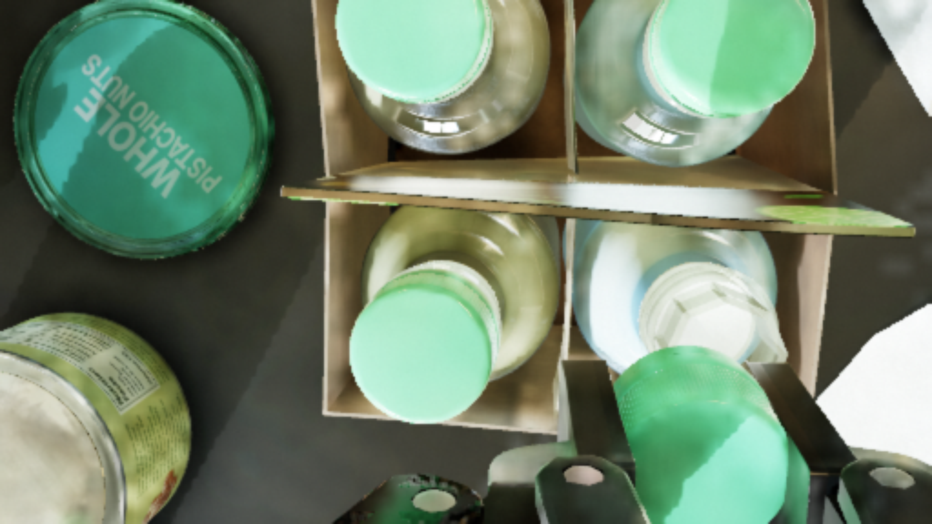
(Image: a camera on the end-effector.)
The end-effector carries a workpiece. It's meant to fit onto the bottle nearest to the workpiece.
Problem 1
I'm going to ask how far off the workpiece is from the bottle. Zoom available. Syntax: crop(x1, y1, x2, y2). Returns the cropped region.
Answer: crop(500, 184, 840, 524)
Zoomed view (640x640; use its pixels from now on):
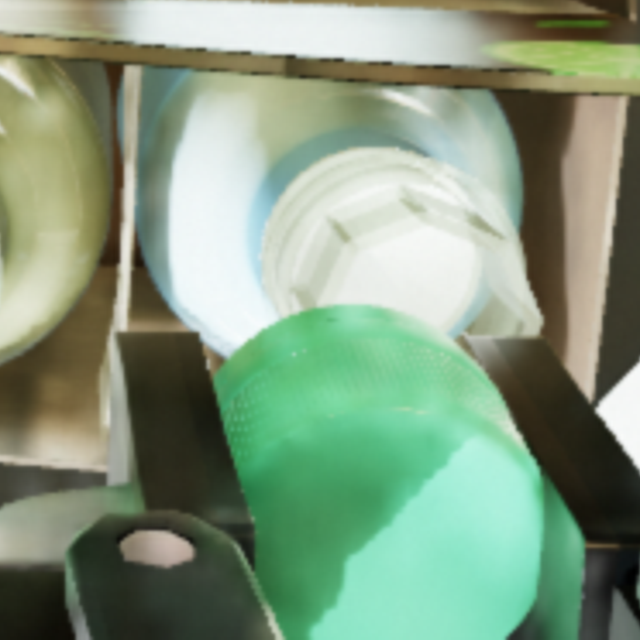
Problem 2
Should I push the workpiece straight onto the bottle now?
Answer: Not yet. Tilt the workpiece's rear end 3° left and 10° toward the top of the picture, pivoting on its leading end. Move the workpiece 9.5 mm right and 6.6 mm toward the top of the picture. Then slide it straight on.
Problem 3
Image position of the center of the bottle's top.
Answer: (426,321)
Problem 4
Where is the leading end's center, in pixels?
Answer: (342,440)
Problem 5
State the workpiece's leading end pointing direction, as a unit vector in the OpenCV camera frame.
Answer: [0.02, -0.31, 0.95]
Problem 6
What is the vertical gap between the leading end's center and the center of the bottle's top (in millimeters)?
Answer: 16.0 mm
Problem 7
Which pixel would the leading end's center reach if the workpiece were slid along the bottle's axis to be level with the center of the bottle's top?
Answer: (318,390)
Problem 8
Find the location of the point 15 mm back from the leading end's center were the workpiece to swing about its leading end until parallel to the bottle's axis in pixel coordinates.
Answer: (370,497)
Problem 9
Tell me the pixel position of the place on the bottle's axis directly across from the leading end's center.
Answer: (461,366)
